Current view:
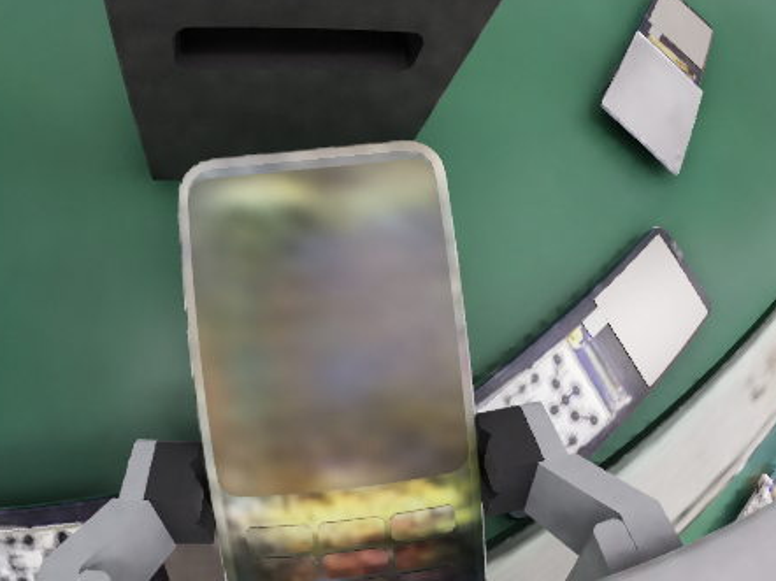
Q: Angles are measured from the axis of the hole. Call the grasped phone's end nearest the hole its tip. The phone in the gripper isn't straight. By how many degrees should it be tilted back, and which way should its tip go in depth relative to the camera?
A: 12°, tip away from the camera
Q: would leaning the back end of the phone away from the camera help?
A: no
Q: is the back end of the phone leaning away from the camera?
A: yes
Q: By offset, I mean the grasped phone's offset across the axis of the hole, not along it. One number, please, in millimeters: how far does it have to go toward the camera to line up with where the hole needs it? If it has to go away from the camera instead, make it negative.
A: +3 mm
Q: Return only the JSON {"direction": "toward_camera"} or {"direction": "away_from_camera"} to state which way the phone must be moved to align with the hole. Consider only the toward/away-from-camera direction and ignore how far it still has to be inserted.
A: {"direction": "toward_camera"}
